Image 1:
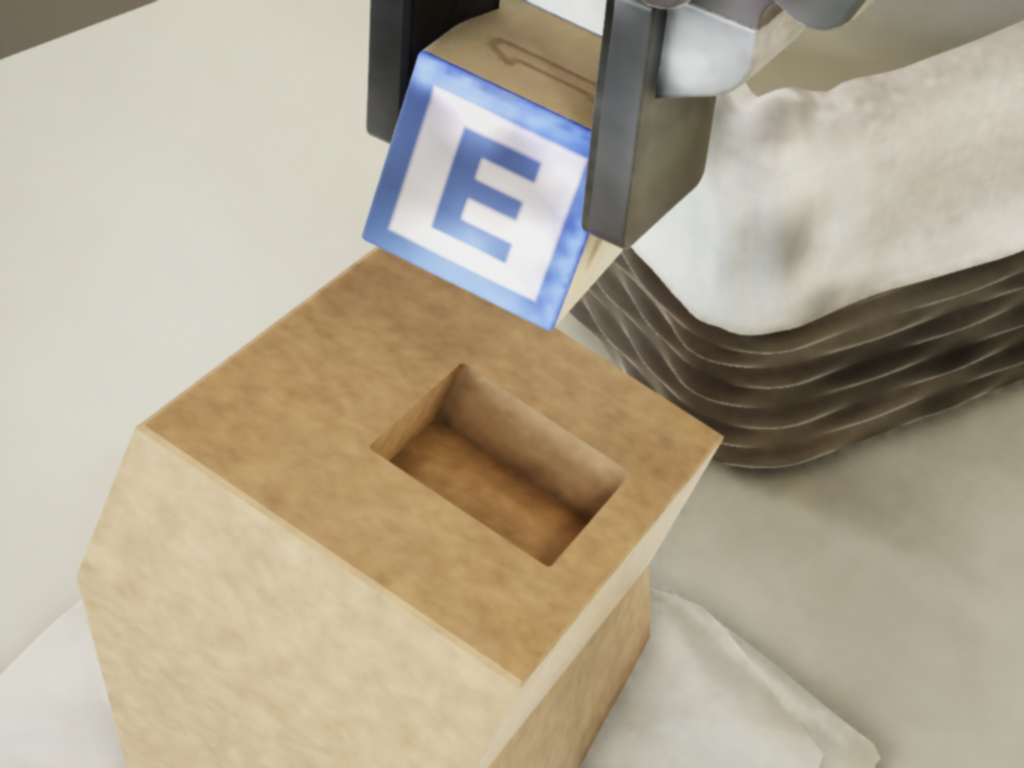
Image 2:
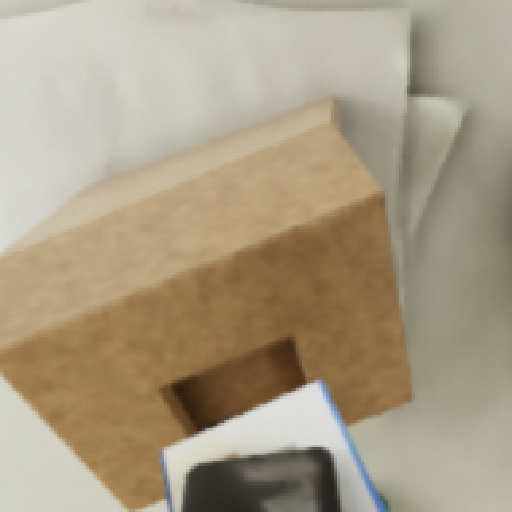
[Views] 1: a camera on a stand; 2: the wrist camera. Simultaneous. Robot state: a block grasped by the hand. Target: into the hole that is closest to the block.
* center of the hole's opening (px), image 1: (503, 460)
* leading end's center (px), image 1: (494, 246)
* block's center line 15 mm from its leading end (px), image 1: (526, 157)
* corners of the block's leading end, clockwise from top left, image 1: (358, 239), (443, 165), (622, 252), (550, 334)
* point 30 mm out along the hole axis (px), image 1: (584, 305)
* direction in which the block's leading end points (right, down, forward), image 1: [-0.29, 0.79, 0.53]
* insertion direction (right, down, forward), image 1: [-0.38, 0.74, 0.55]
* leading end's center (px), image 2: (269, 465)
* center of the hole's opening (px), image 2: (246, 405)
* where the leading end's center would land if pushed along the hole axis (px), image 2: (232, 358)
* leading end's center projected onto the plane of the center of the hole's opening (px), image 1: (421, 397)
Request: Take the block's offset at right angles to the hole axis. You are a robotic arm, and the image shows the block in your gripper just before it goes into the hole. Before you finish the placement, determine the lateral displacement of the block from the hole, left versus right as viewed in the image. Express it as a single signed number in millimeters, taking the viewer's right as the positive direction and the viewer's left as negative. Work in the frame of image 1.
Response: -15.1 mm
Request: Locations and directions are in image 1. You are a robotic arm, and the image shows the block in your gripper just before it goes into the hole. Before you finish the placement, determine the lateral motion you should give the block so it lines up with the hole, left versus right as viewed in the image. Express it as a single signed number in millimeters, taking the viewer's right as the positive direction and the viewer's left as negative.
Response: +15.1 mm
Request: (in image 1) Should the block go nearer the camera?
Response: Yes
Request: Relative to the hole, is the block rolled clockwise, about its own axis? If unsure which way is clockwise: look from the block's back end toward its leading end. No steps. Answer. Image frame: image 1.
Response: no
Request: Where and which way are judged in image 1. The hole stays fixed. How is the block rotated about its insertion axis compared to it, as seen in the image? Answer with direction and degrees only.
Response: counterclockwise 3 degrees
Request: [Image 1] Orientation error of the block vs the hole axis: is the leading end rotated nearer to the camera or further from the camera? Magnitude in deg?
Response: 1° nearer
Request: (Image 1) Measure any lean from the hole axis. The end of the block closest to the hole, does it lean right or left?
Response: It leans right.
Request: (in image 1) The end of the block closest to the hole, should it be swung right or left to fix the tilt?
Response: It should be swung left.
